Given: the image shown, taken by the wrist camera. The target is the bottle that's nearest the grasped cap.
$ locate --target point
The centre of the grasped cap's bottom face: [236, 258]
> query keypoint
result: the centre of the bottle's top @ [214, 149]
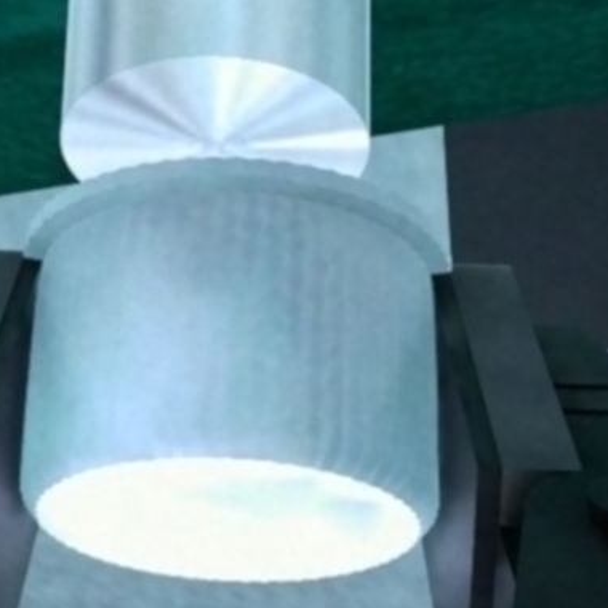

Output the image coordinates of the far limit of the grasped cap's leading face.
[233, 342]
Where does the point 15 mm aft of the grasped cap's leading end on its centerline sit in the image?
[230, 435]
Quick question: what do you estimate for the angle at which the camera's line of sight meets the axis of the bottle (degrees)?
57
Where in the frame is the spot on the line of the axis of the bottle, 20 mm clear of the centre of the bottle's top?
[208, 365]
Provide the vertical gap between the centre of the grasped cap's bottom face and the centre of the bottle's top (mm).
9.7
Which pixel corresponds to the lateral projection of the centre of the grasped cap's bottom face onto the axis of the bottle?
[211, 250]
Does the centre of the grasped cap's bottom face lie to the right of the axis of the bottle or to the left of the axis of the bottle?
right
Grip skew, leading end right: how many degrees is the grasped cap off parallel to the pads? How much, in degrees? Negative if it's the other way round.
0
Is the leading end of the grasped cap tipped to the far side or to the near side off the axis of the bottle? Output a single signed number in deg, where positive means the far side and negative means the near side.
-4
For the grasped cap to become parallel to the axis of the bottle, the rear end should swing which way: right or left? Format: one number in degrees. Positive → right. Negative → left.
1
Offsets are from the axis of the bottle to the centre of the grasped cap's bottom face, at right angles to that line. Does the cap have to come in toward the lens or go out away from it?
in
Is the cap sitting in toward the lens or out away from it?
out
